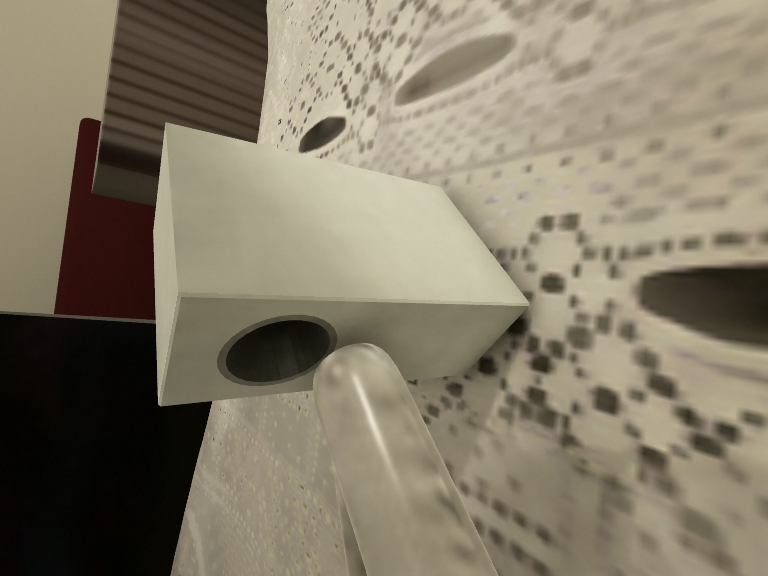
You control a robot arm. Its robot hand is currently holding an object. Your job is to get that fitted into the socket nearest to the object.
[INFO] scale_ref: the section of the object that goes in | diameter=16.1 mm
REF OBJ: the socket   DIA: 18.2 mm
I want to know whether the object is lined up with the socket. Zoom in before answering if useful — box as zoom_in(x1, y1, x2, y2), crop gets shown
zoom_in(140, 206, 510, 576)
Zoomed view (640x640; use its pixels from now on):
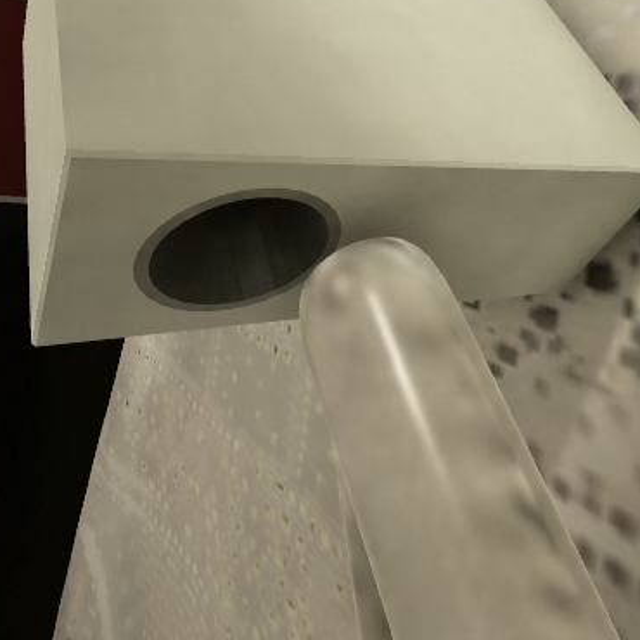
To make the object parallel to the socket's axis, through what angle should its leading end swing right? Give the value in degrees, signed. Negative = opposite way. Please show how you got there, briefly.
Leading end at (357, 265)
30 mm back along its center line: (475, 565)
If it were straight, that would be at (468, 568)
The difference has a component of 8.3 px right
At about 12.25 px/mm, that's 8.3 / 12.25 = 0.7 mm
Its tail end leans asin(0.7 / 30) = 1° that way, so its leading end points left
Answer: 1
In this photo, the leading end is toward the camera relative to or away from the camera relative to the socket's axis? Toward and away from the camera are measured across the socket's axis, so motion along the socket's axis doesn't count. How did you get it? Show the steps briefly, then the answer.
Leading end at (357, 265), socket at (242, 254)
Gap along the axis ≈ 3.4 mm
Pushed straight in, it lands at (348, 240)
Its miss has a component of 19.4 px away from the camera
Scale that way ≈ 5.05 px/mm
Offset = 19.4 / 5.05 = 3.8 mm
Answer: Away
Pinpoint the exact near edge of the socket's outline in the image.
(221, 204)
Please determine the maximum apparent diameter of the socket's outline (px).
185 px
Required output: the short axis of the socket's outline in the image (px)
97 px
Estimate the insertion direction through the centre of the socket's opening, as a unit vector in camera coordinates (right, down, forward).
[-0.36, -0.72, 0.59]
